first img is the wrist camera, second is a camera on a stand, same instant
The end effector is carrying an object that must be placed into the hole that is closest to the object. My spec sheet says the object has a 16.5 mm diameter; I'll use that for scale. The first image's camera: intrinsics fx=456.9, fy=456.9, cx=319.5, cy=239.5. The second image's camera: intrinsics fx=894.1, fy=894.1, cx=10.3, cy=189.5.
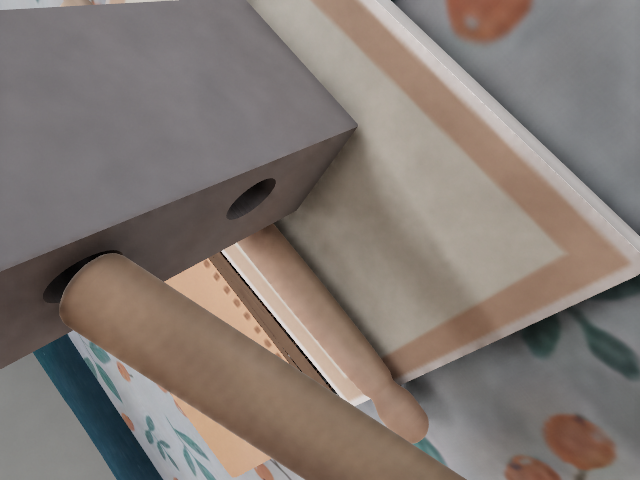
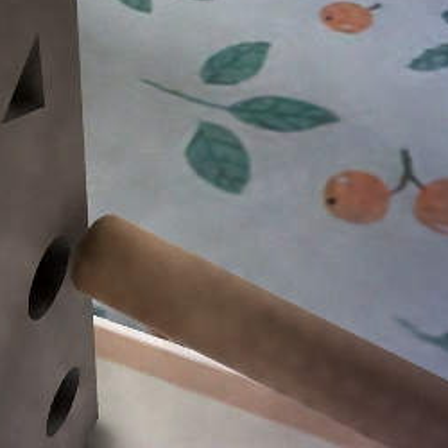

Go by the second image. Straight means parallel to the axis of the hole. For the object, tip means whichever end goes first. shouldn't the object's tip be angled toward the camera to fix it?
no
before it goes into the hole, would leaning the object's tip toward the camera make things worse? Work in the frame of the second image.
yes
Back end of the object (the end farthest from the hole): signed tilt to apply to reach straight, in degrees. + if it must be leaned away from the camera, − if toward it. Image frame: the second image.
-18°
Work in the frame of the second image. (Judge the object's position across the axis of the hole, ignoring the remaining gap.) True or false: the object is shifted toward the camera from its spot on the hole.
False
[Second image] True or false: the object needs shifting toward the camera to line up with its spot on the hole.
True
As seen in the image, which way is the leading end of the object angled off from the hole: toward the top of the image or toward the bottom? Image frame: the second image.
top
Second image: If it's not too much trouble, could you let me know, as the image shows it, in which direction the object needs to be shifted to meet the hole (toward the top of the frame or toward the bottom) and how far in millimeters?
Toward the bottom of the frame, 8.1 mm
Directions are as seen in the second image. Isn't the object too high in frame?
Yes
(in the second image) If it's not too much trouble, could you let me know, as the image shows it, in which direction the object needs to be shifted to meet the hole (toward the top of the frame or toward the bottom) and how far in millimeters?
Toward the bottom of the frame, 8.1 mm
